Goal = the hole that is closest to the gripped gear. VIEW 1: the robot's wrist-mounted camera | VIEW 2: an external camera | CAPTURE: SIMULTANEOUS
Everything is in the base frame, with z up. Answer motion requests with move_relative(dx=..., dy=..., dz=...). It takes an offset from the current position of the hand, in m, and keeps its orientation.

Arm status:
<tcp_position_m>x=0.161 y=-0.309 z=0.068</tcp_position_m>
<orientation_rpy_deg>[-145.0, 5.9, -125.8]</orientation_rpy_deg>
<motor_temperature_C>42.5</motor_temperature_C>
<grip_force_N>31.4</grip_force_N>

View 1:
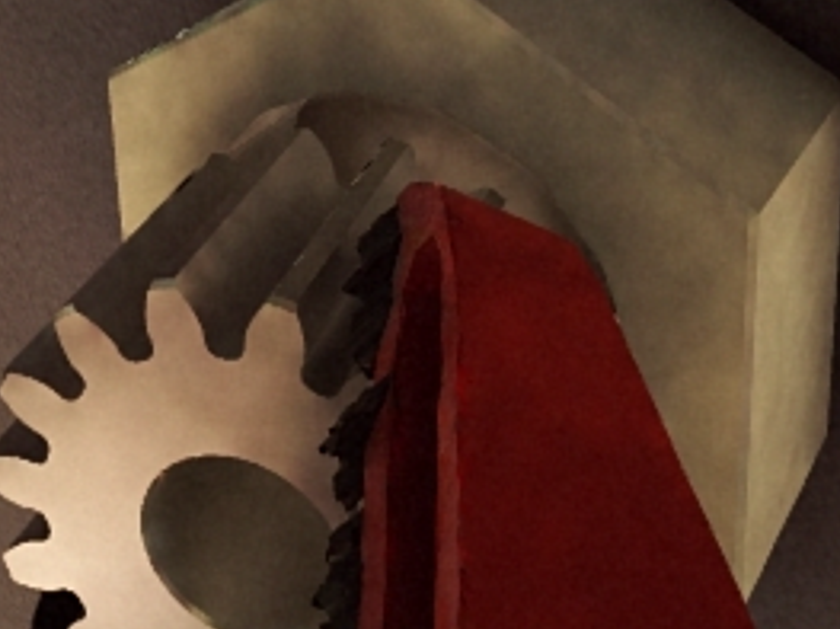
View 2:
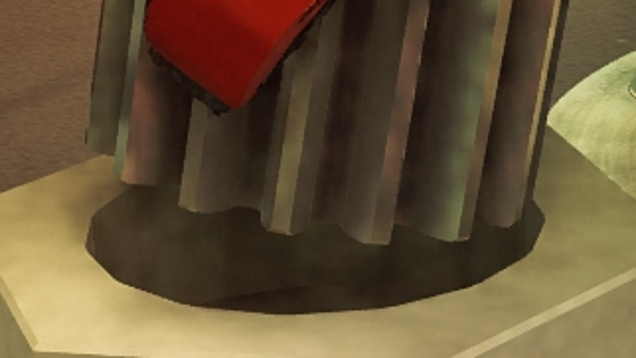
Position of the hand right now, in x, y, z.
x=0.161 y=-0.309 z=0.068

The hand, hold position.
move_relative(dx=0.000, dy=0.000, dz=0.000)

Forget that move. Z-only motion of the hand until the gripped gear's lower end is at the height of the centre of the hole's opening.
move_relative(dx=0.000, dy=0.000, dz=-0.006)

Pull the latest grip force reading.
31.4 N
